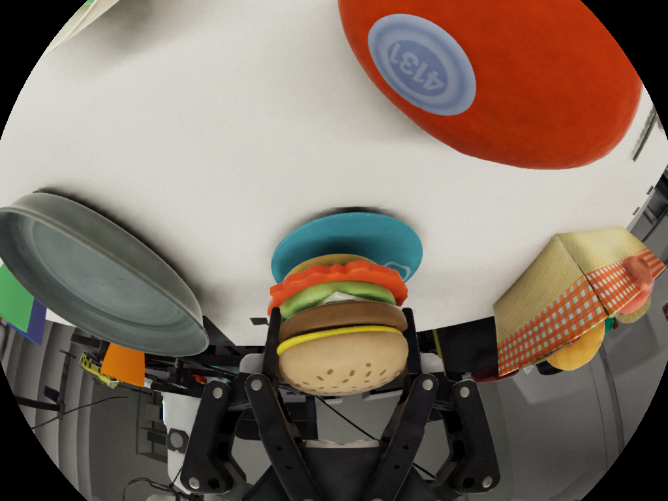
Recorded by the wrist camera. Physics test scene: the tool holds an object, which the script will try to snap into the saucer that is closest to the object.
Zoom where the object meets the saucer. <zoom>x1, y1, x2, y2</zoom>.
<zoom>170, 120, 520, 470</zoom>
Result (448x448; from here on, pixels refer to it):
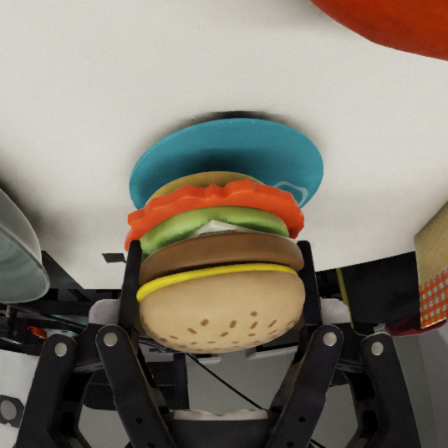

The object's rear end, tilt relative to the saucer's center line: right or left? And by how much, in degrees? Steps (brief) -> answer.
Leading end at (209, 208)
50 mm back along its center line: (222, 312)
If it were straight, that would be at (219, 313)
The difference has a component of 2.8 px right
At about 2.51 px/mm, that's 2.8 / 2.51 = 1.1 mm
Its rear end leans asin(1.1 / 50) = 1° that way, so its leading end points left
Answer: Right, 1°

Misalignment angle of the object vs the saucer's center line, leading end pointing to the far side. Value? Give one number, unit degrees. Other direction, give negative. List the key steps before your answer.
Leading end at (209, 208)
50 mm back along its center line: (222, 312)
If it were straight, that would be at (219, 313)
The difference has a component of 0.8 px to the near side
At about 0.5 px/mm, that's 0.8 / 0.5 = 1.6 mm
Its rear end leans asin(1.6 / 50) = 2° that way, so its leading end points to the far side
Answer: +2

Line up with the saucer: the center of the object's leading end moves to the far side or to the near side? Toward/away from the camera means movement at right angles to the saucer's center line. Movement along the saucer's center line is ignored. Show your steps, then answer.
Leading end at (209, 208), saucer at (230, 192)
Gap along the axis ≈ 10.2 mm
Pushed straight in, it lands at (207, 191)
Its miss has a component of 4.2 px to the near side
Scale that way ≈ 1.12 px/mm
Offset = 4.2 / 1.12 = 3.8 mm
Answer: Far side

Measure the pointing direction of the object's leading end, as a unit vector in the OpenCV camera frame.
[-0.11, -0.75, 0.65]
